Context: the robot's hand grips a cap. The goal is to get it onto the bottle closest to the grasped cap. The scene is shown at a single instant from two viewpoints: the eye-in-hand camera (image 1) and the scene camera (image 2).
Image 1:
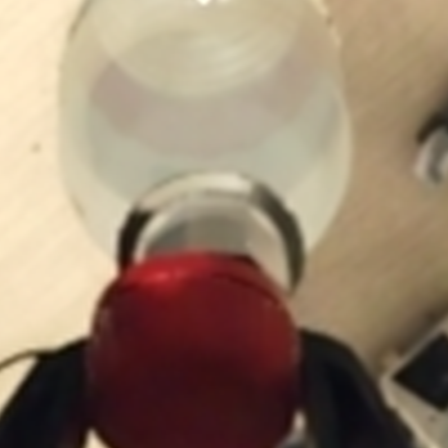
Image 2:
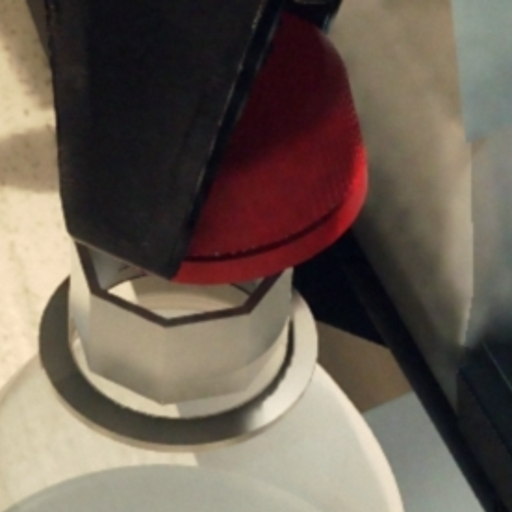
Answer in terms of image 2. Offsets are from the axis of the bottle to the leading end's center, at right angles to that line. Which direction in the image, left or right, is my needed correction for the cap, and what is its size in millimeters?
Left, 5.7 mm
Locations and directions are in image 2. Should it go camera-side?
Yes.
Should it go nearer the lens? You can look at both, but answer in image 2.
Yes
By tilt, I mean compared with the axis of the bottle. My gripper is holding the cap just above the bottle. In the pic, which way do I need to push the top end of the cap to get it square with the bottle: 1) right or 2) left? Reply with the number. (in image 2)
1
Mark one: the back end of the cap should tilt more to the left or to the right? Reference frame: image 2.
right
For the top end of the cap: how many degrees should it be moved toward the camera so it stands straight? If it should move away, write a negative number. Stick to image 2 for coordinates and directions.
+6°
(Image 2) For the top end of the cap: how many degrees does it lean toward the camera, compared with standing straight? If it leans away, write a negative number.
-6°
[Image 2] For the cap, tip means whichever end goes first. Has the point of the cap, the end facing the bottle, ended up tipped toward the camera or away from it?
Toward the camera
